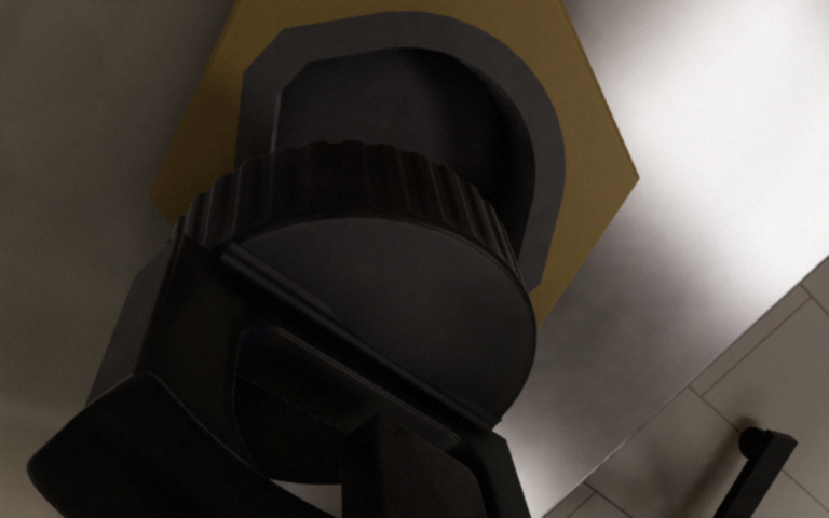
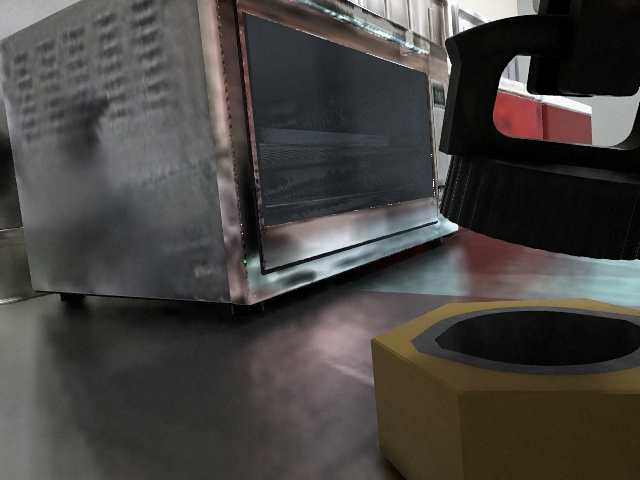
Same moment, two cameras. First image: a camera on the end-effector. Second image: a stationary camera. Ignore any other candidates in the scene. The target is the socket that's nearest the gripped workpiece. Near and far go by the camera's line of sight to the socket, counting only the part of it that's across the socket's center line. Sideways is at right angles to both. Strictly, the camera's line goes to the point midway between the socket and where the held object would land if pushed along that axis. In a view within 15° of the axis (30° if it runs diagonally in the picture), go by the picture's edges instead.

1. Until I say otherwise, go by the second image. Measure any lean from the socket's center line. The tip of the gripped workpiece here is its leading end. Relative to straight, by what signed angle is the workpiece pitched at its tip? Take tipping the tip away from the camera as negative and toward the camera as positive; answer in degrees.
-5°
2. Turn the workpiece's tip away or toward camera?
toward
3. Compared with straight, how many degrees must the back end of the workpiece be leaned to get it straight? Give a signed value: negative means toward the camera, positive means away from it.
+5°
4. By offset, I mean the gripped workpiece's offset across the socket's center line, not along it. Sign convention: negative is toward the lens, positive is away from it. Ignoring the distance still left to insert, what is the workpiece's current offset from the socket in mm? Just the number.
-20.3
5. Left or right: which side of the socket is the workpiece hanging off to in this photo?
right
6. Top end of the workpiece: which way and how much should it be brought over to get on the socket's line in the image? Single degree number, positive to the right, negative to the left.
-15°
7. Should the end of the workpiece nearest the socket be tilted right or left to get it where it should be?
right
